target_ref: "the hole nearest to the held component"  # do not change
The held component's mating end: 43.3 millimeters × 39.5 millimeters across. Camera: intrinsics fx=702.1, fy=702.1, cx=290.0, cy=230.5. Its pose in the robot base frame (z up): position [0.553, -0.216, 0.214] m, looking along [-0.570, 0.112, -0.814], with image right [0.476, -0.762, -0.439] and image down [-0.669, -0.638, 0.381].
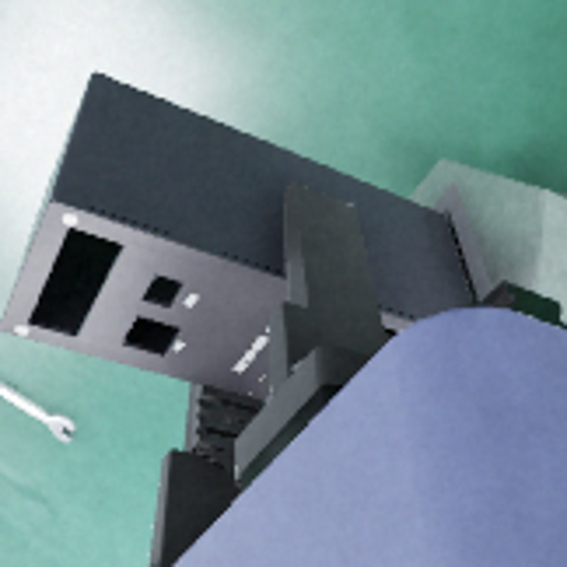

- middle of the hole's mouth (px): (417, 318)
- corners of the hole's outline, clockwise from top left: (447, 206), (492, 341), (385, 437), (363, 302)
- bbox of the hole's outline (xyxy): [363, 206, 492, 437]
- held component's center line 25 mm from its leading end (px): (336, 295)
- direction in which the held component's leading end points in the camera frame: [0.88, 0.32, 0.35]
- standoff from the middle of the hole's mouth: 0 mm
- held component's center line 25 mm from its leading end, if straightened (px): (336, 294)
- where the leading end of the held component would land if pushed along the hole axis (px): (421, 324)
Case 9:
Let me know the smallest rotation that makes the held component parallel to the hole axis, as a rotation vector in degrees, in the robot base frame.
[0, 0, 0]
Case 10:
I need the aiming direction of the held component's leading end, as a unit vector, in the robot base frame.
[0.00, -0.84, -0.54]
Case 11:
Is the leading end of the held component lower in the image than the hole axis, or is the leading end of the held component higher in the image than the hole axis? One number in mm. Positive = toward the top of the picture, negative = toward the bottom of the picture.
-1
